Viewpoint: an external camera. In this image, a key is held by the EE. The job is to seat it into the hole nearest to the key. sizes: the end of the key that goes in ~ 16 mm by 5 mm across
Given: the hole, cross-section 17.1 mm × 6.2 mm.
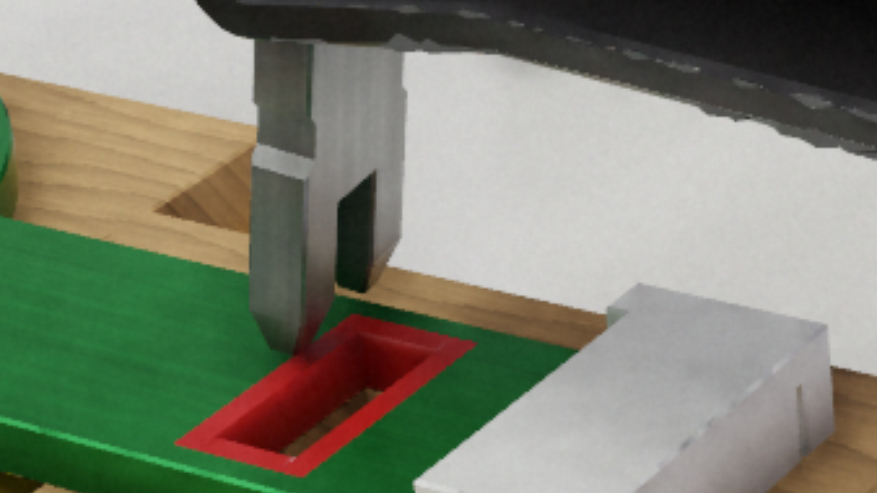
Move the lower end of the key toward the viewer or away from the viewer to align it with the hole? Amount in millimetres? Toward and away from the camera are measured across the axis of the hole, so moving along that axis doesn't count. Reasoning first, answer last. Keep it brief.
Leading end at (324, 315), hole at (328, 392)
Gap along the axis ≈ 0.6 mm
Pushed straight in, it lands at (325, 323)
Its miss has a component of 69.7 px away from the viewer
Scale that way ≈ 5.97 px/mm
Offset = 69.7 / 5.97 = 11.7 mm
So: toward, 11.7 mm

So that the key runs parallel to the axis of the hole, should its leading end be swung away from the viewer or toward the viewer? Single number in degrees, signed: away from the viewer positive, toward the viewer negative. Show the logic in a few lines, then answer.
If it were straight, the key would be seen about 63° from end-on
It's seen about 58° from end-on
Its upper end leans 63 - 58 = 5° toward the viewer, so its leading end points away from the viewer
So: -5

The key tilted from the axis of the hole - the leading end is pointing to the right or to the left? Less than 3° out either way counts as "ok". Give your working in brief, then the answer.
Leading end at (324, 315)
20 mm back along its center line: (331, 90)
If it were straight, that would be at (296, 82)
The difference has a component of 33.7 px to the right
At about 13.18 px/mm, that's 33.7 / 13.18 = 2.6 mm
Its upper end leans asin(2.6 / 20) = 7° that way, so its leading end points to the left
So: left

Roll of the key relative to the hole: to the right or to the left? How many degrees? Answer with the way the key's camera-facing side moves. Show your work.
Across its leading end, its midline runs from (305, 309) to (343, 321)
Matched to the hole, that would run from (306, 308) to (341, 322)
So it's rolled about 7° to the right
So: right, 7°

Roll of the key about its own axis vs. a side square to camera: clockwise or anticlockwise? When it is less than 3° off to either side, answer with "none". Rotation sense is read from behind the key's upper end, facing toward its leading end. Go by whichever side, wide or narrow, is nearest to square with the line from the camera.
clockwise

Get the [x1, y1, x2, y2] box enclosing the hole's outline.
[224, 335, 429, 453]

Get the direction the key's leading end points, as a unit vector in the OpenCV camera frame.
[-0.05, 0.88, 0.48]
